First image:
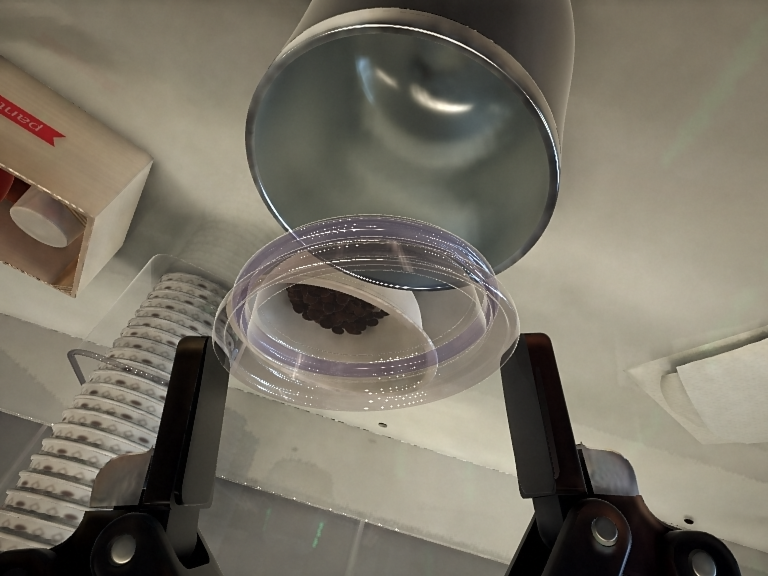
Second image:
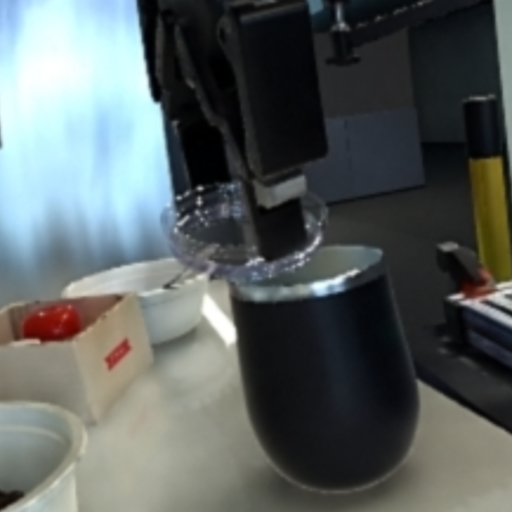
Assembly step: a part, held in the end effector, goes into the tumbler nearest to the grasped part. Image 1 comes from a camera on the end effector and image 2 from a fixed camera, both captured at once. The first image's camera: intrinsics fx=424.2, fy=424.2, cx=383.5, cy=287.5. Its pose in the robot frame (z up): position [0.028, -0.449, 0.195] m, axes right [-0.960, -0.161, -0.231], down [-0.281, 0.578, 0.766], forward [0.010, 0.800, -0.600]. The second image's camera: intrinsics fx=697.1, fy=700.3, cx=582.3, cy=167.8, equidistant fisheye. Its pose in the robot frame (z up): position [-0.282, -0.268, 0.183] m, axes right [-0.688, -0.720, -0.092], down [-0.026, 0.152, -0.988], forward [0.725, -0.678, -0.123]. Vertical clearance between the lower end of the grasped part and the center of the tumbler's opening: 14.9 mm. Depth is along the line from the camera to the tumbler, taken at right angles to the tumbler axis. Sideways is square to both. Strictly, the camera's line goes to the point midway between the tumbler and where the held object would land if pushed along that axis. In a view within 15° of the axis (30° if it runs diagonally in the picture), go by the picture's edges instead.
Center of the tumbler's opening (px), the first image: (392, 194)
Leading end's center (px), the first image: (367, 302)
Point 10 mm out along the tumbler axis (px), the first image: (383, 220)
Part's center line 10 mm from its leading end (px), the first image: (368, 332)
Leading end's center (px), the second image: (246, 246)
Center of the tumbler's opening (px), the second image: (305, 264)
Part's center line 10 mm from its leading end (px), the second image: (244, 226)
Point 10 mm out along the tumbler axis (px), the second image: (302, 244)
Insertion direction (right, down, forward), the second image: [0.09, 0.99, 0.12]
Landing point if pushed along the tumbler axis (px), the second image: (251, 277)
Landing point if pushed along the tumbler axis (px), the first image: (379, 264)
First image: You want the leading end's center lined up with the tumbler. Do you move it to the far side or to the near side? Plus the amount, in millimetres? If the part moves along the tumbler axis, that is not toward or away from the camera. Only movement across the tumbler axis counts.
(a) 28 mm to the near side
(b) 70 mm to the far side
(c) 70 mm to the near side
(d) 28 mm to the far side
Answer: a
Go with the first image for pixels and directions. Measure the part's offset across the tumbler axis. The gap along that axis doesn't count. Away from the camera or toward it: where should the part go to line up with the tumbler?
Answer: Toward it
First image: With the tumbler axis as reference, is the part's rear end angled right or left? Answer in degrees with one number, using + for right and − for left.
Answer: 16
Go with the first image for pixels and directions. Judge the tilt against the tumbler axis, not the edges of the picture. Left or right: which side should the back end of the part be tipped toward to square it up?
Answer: Left
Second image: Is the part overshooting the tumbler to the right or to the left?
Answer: left
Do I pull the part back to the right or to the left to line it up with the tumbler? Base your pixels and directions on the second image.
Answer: right
